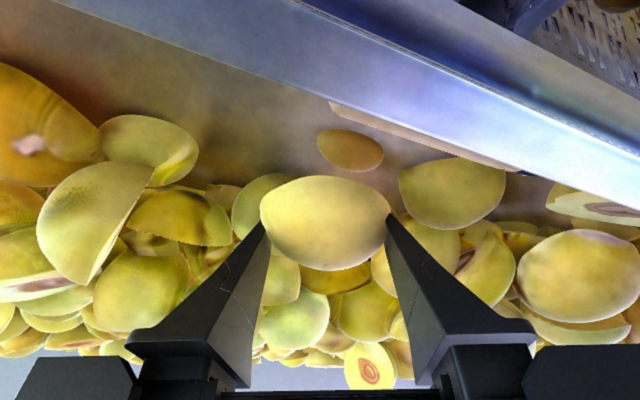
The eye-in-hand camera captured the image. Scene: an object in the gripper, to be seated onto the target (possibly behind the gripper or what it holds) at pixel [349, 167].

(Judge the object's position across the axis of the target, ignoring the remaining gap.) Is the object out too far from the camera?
Yes

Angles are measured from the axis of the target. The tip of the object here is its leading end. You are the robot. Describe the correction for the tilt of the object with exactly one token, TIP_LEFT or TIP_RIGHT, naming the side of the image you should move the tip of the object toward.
TIP_RIGHT

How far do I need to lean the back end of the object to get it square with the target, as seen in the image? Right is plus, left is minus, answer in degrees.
-7.5°

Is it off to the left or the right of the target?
left

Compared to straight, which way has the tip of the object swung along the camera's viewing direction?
Away from the camera

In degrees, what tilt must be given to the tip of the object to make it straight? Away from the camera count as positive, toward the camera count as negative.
-12.7°

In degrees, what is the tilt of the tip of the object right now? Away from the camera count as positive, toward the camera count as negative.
+12.7°
